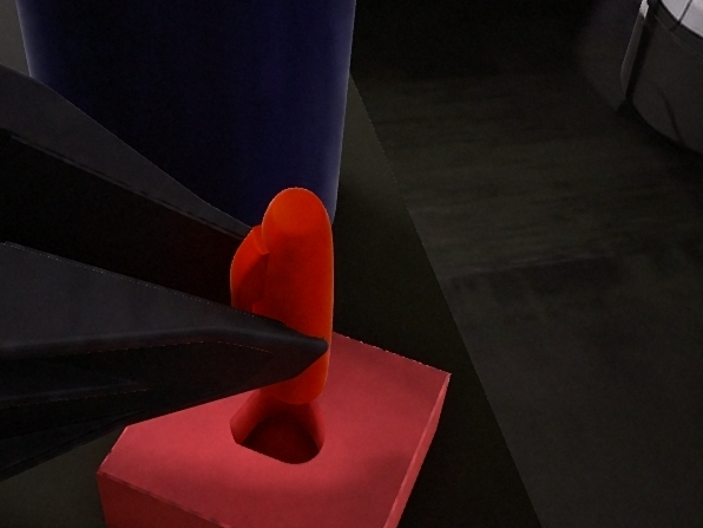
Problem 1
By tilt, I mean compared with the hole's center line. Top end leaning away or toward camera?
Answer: toward
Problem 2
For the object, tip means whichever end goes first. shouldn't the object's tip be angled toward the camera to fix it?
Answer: yes
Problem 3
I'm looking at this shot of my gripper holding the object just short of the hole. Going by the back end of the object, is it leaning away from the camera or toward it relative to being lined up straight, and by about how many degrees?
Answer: Toward the camera, 4.3°
